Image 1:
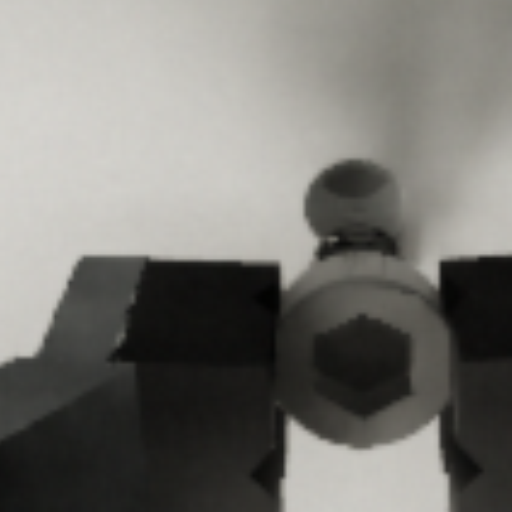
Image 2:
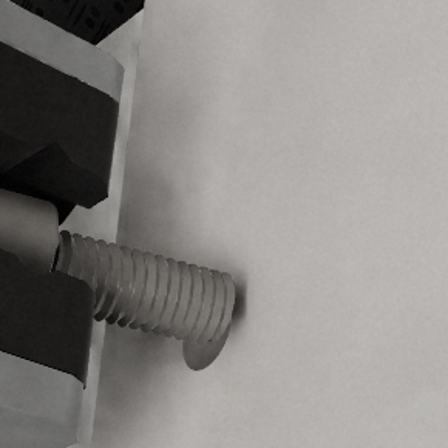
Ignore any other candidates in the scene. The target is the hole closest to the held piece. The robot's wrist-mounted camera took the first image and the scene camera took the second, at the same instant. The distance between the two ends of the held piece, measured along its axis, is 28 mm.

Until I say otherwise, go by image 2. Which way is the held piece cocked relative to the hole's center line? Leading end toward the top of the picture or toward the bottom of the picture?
up

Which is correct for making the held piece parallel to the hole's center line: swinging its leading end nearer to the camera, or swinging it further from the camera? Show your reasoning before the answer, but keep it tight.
If it were straight, the held piece would be seen about 59° from end-on
It's seen about 68° from end-on
Its rear end leans 68 - 59 = 9° further from the camera, so its leading end points nearer to the camera
Answer: further

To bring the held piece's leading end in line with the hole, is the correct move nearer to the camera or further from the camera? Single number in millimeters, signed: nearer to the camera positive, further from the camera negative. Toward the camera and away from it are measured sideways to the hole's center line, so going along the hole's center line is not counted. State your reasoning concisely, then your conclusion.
Image 2: leading end at (217, 309), hole at (205, 330)
Image 1: leading end at (357, 266), hole at (355, 206)
Let g be the gap along the axis, d the offset away from image 2's camera, and s the offset downward in image 2
s ≈ -2.5 mm
In image 2 it looks -0.4 mm out along the axis: 0.86 g + 0.51 d = -0.4
In image 1 it looks 5.5 mm out along the axis: 0.37 g - 0.81 d - 0.46 s = 5.5
Solving: g = 2.1 mm, d = -4.4 mm
Answer: -4.4
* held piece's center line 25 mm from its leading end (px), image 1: (362, 351)
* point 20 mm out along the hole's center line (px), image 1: (358, 302)
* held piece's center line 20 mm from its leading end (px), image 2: (37, 265)
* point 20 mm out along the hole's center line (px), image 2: (45, 277)
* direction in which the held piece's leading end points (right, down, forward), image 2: [0.81, 0.28, 0.52]
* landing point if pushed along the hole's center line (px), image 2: (233, 315)
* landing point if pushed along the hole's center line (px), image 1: (357, 256)
